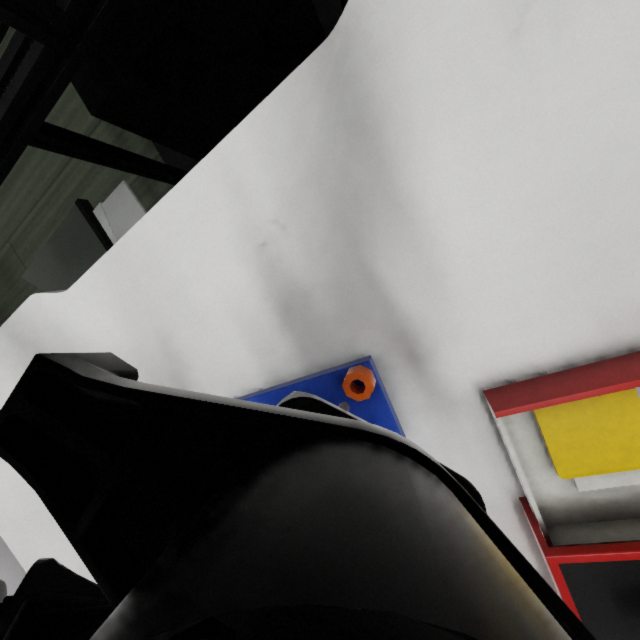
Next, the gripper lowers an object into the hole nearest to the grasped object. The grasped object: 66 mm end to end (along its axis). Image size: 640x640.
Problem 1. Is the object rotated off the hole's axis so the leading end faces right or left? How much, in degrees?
Can't tell exactly from this view: somewhere between 28.0 degrees left and 0.0 degrees. A closer look or another angle would help.
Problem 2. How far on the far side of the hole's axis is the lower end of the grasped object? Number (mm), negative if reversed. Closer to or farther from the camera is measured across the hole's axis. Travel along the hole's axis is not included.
+9.0
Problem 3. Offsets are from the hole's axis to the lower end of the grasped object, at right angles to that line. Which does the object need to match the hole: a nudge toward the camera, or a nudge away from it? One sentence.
It needs a nudge toward the camera.
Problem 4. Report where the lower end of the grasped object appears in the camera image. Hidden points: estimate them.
(344, 403)
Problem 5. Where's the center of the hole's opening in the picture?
(357, 386)
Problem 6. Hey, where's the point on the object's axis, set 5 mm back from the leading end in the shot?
(343, 408)
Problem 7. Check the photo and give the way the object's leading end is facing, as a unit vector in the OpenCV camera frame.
[0.24, -0.24, 0.94]
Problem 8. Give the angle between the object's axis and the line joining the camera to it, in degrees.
31.8 degrees
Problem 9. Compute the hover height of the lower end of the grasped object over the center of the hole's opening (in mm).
10.8 mm
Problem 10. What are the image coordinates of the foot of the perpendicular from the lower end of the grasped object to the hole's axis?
(354, 394)
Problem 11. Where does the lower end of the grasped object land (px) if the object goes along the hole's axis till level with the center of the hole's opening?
(348, 395)
